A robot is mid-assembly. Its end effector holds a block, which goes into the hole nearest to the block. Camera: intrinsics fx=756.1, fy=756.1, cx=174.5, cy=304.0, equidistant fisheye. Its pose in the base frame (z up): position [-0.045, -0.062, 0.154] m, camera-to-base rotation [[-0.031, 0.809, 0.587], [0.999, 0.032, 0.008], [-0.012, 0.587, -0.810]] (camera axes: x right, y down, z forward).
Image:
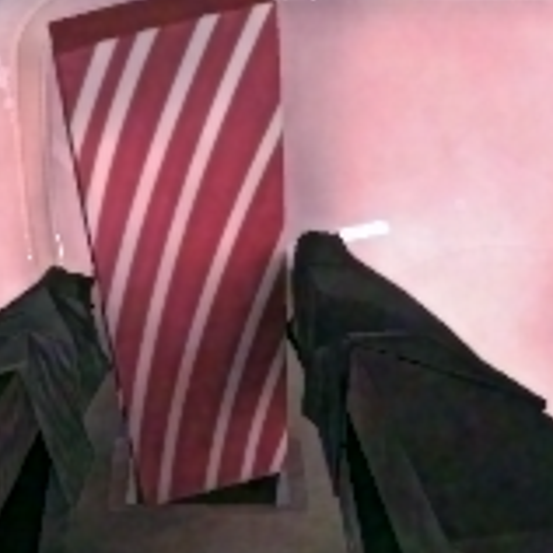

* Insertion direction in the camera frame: [0.00, 0.81, 0.59]
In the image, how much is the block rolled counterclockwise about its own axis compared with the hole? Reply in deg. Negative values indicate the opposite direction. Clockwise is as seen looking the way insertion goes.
15
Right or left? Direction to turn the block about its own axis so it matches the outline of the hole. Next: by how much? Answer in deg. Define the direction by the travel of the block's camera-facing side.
Left, 15 deg
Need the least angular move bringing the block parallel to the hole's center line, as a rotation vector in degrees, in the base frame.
[0, -2, -6]
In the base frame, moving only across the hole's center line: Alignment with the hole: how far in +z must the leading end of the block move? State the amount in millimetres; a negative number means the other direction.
0
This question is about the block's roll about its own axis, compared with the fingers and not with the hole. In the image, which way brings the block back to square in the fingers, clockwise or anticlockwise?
clockwise
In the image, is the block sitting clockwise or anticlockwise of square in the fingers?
anticlockwise
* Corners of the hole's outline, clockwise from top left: (132,444), (283,445), (290,505), (126,503)
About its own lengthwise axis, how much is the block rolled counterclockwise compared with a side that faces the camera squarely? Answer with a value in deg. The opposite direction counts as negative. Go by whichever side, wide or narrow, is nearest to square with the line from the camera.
10
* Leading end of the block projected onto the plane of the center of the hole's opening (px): (208,472)
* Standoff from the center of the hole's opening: 2 mm
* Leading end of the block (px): (208,465)
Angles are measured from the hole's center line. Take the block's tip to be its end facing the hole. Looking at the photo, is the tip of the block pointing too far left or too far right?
It's pointing too far right.
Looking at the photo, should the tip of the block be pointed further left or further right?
It should be pointed further left.
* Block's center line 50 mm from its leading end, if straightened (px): (217,201)
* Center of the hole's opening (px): (208,474)
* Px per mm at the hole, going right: 5.9
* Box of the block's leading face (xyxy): [132, 424, 287, 508]
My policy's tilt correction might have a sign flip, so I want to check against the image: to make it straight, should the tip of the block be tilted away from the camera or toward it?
The tip should be tilted toward the camera.
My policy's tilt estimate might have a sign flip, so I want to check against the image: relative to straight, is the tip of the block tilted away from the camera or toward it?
The tip is tilted away from the camera.
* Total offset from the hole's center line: 0 mm
